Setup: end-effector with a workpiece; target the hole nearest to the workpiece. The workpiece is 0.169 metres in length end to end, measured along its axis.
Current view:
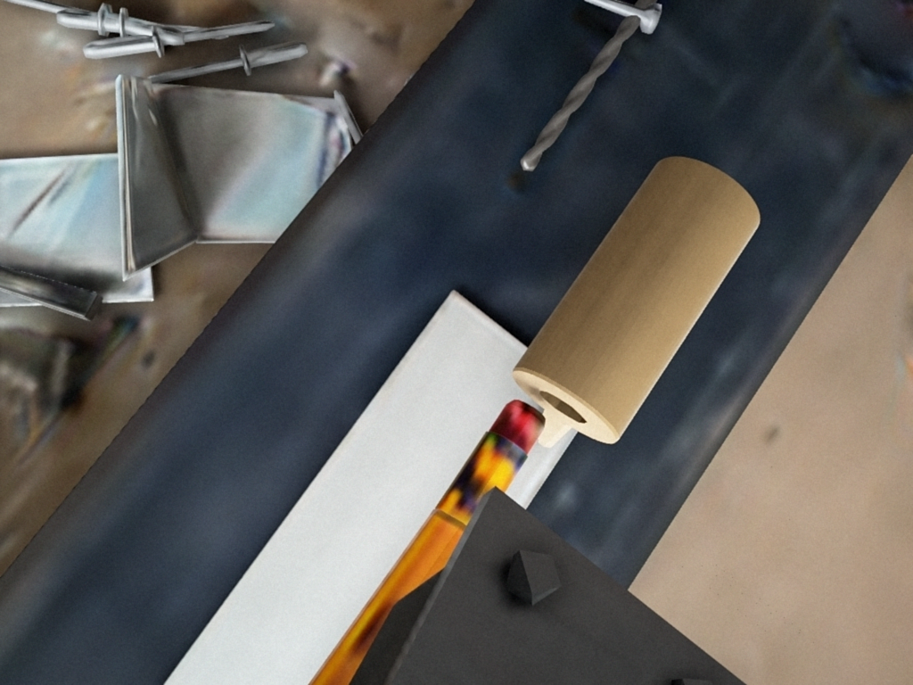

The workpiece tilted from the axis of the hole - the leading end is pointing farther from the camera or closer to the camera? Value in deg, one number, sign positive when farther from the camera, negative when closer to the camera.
6
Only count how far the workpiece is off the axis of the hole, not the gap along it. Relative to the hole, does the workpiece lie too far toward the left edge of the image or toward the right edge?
It lies too far toward the left edge.
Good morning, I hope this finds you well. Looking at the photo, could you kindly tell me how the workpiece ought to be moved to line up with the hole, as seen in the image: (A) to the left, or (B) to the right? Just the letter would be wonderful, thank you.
B
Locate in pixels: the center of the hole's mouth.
[562, 407]
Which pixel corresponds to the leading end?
[530, 409]
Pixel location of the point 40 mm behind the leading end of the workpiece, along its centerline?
[390, 612]
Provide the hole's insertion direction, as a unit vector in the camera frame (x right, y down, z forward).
[0.57, -0.79, 0.20]
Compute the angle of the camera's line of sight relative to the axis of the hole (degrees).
78°
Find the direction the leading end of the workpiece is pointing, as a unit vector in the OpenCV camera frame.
[0.57, -0.77, 0.30]
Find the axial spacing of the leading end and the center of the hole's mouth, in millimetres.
3.1 mm
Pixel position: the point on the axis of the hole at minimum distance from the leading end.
[552, 422]
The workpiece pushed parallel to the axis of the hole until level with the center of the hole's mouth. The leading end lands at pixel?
[540, 394]
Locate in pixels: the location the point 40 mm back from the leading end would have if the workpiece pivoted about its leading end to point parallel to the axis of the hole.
[391, 612]
